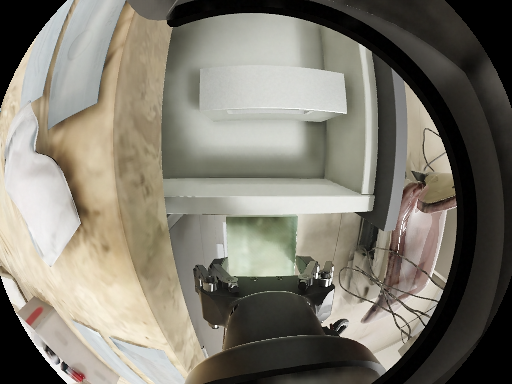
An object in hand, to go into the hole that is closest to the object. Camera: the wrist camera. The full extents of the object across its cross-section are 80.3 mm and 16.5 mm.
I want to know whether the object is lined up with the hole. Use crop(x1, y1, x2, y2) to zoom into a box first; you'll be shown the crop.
crop(70, 20, 360, 310)
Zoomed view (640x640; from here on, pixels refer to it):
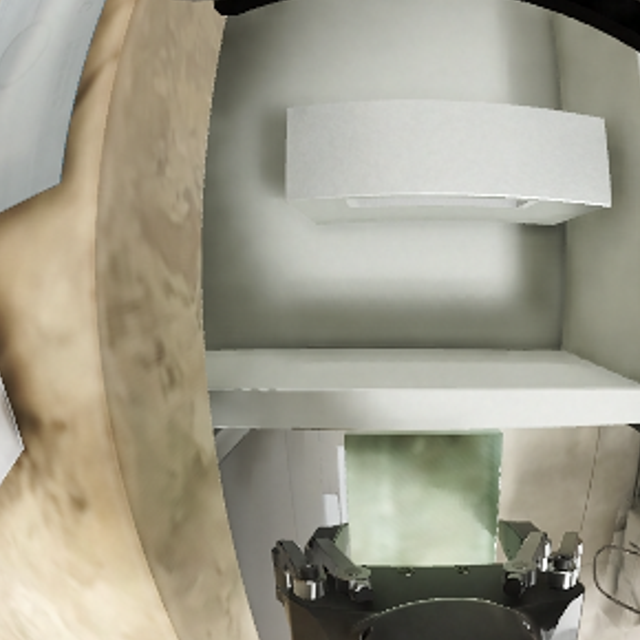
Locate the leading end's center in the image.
(423, 430)
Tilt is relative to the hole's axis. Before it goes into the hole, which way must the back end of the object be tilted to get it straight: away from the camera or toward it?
The back end must be tilted 7° away from the camera.
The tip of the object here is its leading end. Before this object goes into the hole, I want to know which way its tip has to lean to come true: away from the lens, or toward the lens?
Toward the lens
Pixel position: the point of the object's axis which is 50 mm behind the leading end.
(423, 518)
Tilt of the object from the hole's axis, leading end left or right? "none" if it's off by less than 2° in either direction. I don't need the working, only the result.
none
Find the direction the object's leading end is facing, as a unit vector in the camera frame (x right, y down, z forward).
[-0.01, -0.99, -0.11]
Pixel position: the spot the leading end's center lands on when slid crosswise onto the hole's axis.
(445, 429)
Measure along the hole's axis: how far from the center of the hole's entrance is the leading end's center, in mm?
114.0 mm
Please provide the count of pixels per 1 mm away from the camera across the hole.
0.4
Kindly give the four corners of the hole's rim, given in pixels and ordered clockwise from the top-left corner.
(354, 199), (529, 201), (518, 207), (357, 206)
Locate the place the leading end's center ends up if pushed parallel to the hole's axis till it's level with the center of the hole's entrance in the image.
(419, 201)
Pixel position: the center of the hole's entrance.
(442, 201)
